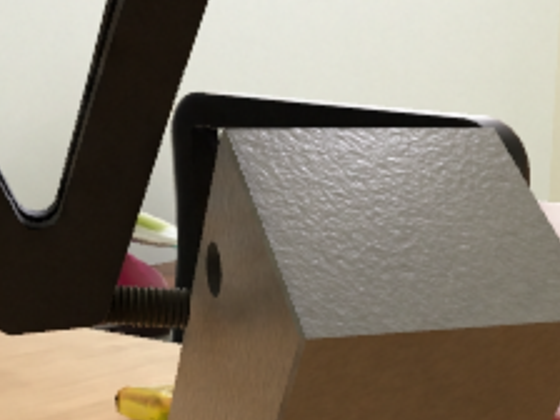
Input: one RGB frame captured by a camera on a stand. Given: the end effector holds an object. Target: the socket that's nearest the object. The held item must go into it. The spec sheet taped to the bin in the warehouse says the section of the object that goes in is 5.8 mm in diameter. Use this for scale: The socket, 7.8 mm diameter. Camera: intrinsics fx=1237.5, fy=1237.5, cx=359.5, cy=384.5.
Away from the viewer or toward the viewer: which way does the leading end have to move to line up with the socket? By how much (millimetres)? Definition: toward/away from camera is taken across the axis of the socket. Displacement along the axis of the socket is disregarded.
Toward, 6 mm
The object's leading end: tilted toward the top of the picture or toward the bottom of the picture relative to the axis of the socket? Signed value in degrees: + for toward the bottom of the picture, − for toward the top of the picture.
7
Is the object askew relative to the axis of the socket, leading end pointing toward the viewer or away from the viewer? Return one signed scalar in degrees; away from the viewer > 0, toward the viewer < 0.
-6
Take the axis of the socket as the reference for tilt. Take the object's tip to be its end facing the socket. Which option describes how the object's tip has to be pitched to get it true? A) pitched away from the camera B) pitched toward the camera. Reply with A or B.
A
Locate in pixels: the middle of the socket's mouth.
(213, 269)
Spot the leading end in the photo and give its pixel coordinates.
(187, 309)
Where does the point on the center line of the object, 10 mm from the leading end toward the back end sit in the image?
(117, 305)
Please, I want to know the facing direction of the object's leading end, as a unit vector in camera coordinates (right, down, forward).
[0.96, 0.04, 0.28]
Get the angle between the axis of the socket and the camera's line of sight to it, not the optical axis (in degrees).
74 deg
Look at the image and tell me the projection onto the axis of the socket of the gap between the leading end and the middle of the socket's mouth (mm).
3 mm
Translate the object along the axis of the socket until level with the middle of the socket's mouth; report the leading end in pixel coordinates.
(204, 308)
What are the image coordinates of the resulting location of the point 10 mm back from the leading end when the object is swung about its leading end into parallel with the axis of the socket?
(118, 313)
